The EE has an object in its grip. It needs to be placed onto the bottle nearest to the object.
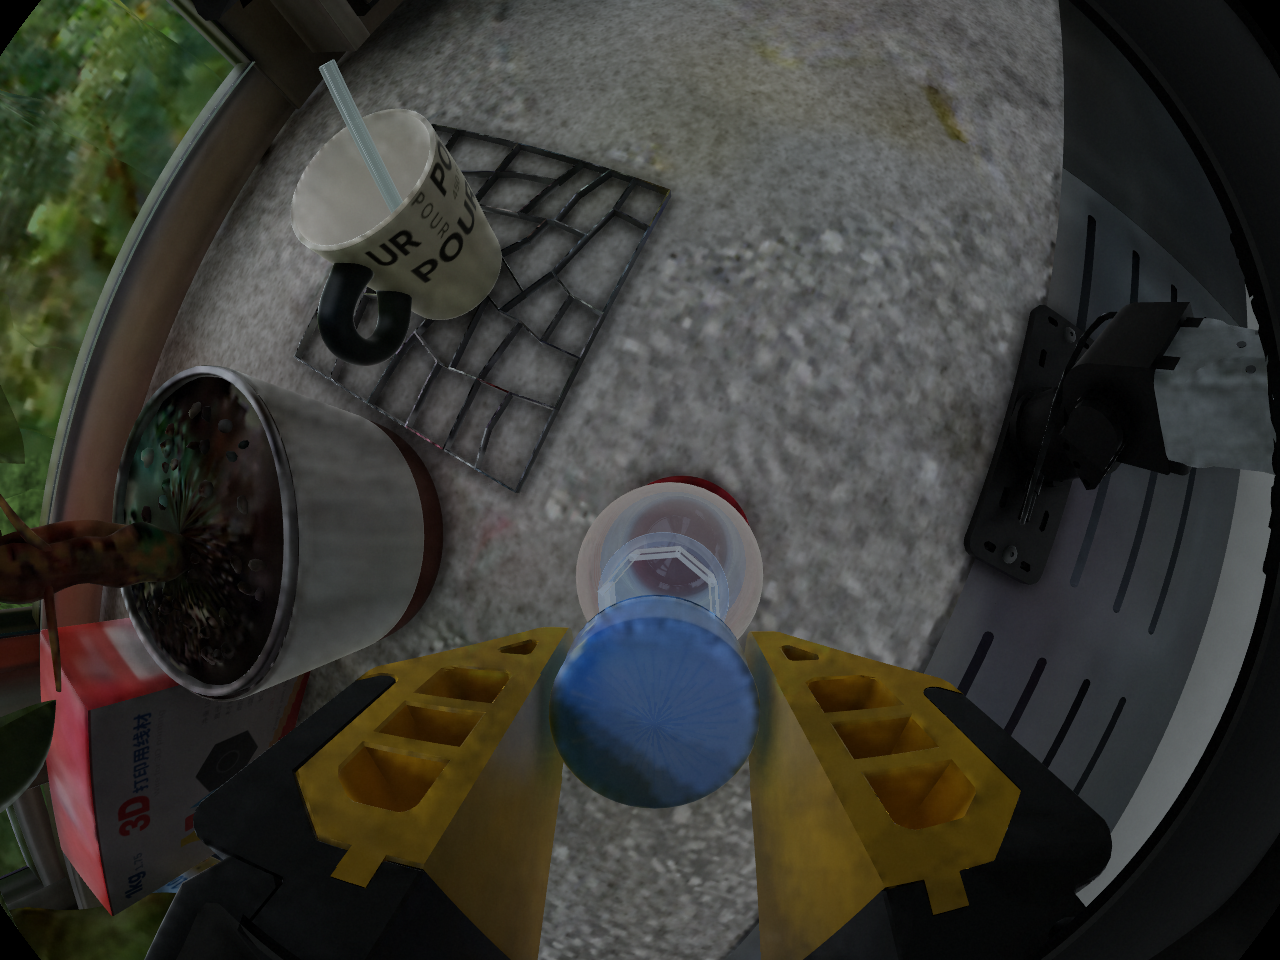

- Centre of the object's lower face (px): (655, 682)
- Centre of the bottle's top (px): (658, 612)
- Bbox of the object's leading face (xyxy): [564, 593, 747, 762]
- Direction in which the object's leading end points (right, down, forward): [0.04, 0.06, 1.00]
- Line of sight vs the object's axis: 19°
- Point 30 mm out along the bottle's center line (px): (647, 647)

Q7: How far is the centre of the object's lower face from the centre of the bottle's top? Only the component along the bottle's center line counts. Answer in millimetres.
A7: Can't tell exactly when looking along the axis: about 16 to 28 mm. A side view would help.
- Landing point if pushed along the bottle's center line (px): (661, 656)

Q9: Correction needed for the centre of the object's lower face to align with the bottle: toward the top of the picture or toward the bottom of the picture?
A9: Up

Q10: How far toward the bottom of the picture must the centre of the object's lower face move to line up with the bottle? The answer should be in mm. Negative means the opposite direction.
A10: -9.5

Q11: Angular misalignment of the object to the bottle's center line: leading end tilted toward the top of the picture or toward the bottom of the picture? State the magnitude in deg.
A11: 1° up

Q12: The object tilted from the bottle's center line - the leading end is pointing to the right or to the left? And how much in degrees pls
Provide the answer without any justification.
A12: 3° left

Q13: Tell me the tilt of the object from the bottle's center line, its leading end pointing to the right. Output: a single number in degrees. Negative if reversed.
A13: -3
